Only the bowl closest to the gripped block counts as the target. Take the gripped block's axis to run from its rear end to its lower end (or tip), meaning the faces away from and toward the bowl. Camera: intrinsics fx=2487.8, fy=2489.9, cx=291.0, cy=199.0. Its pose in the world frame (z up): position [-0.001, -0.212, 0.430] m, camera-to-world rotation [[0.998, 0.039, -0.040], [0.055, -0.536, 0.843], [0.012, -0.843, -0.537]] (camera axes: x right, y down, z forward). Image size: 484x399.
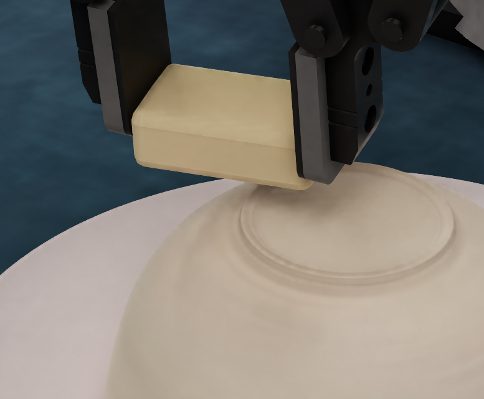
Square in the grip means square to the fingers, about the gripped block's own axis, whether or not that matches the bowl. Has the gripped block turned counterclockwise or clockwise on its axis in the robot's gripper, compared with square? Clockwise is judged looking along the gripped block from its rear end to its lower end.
counterclockwise

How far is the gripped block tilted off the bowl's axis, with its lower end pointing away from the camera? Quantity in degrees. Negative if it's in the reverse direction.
4

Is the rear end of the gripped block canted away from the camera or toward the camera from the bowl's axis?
toward

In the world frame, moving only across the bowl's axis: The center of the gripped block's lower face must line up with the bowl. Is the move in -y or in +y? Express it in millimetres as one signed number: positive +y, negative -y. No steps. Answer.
-13

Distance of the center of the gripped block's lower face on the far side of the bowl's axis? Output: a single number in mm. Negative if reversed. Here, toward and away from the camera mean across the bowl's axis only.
15

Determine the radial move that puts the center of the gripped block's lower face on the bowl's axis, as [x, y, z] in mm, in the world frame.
[25.9, -13.4, 0.0]

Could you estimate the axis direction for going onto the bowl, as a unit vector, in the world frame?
[0.00, 0.00, -1.00]

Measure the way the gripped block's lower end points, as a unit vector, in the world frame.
[0.04, 0.07, -1.00]

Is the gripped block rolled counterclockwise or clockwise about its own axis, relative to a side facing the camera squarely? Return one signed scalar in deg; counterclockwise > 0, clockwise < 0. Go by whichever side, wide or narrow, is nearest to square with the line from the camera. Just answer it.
-19
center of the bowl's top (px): [346, 220]
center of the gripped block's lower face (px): [237, 153]
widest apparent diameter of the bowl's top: 216 px
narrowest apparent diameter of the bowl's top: 118 px
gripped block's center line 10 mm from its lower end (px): [235, 117]
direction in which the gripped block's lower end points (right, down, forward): [0.03, 0.81, 0.59]
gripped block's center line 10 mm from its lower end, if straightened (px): [237, 116]
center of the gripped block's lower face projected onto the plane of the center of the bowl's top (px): [237, 184]
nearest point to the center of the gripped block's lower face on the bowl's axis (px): [347, 188]
